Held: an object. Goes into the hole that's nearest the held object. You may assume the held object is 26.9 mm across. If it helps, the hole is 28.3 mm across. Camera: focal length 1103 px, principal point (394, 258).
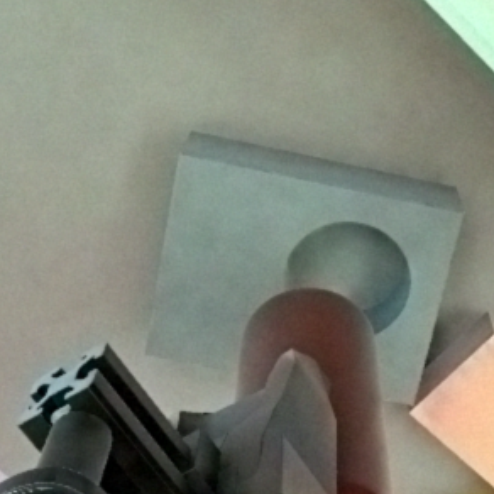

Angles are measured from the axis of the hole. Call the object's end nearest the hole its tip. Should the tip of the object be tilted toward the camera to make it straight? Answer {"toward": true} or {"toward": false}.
{"toward": false}

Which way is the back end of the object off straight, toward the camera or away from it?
Away from the camera, by 4°.

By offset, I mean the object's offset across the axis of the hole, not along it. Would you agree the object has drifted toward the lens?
No

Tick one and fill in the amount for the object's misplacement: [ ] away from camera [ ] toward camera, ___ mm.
Away from camera, 4.1 mm
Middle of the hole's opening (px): (347, 282)
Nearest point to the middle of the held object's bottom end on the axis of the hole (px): (347, 329)
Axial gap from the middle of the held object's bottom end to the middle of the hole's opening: 26.4 mm
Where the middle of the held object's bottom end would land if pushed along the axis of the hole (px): (312, 298)

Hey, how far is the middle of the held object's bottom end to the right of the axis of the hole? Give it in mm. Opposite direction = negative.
-7.7

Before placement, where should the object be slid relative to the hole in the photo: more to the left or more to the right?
It should be slid more to the right.
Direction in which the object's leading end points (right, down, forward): [-0.07, -0.40, 0.92]
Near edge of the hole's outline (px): (349, 221)
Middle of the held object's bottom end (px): (308, 346)
